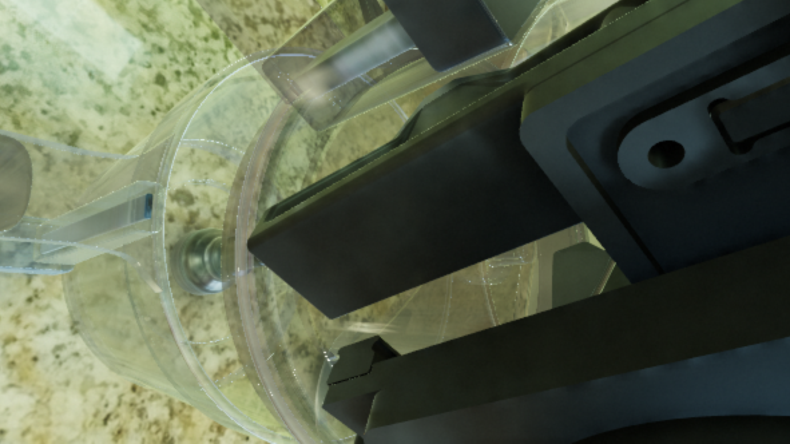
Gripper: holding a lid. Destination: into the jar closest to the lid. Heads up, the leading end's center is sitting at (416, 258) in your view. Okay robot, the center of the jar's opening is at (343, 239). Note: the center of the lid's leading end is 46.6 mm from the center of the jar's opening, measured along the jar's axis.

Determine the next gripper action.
Swing the lid's tail end 12° farther from the camera, pivoting on its leading end. Move the lid 15 mm up in the image. Then guide it straight in.
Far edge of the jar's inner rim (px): (447, 227)
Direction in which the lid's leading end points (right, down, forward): [-0.64, 0.13, 0.76]
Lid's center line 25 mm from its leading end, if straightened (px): (460, 253)
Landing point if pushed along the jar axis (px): (346, 267)
